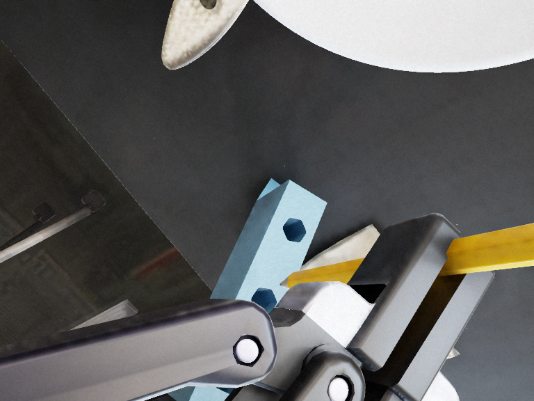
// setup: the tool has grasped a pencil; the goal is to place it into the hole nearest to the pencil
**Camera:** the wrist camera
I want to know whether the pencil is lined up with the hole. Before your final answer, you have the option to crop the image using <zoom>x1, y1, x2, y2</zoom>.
<zoom>210, 260, 320, 370</zoom>
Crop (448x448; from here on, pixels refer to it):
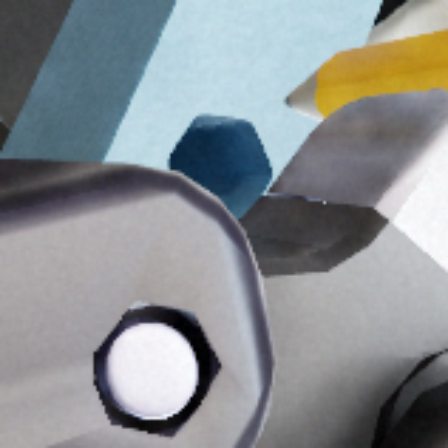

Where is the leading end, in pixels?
[288, 101]

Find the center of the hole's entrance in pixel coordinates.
[220, 168]

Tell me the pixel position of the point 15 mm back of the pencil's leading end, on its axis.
[356, 91]

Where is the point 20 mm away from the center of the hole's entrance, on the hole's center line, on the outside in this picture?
[294, 161]

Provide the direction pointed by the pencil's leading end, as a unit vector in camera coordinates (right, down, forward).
[-0.39, 0.23, 0.89]

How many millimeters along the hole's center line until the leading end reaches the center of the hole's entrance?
21.5 mm

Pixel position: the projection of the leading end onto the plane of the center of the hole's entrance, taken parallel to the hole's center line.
[209, 114]

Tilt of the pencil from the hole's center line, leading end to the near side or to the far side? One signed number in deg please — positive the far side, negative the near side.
-1

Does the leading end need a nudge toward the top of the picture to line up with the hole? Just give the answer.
No
